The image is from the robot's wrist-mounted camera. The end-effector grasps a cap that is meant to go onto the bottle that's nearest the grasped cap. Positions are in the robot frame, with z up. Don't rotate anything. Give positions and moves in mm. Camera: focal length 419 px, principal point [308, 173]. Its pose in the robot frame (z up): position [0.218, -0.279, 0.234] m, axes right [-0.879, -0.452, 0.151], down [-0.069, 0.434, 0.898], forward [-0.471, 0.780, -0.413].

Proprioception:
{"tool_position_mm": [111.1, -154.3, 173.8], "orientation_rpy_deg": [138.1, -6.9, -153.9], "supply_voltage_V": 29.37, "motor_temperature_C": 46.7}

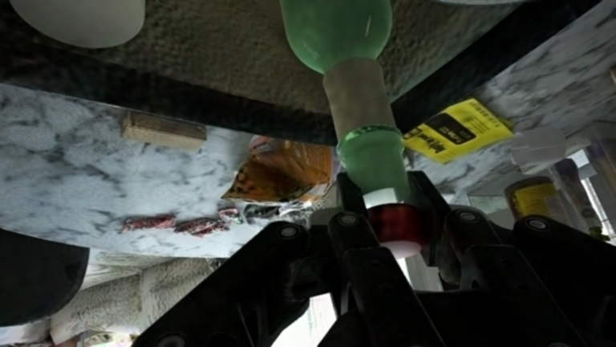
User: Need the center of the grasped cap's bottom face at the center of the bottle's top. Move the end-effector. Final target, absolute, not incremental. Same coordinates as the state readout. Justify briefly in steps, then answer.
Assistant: Now at [111.1, -154.3, 173.8]
Move by [0.2, -0.3, -6.8]
x: 111.1 + 0.2 = 111.3
y: -154.3 - 0.3 = -154.6
z: 173.8 - 6.8 = 167.0
So: [111.3, -154.6, 167.0]

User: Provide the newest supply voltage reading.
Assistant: 29.37 V
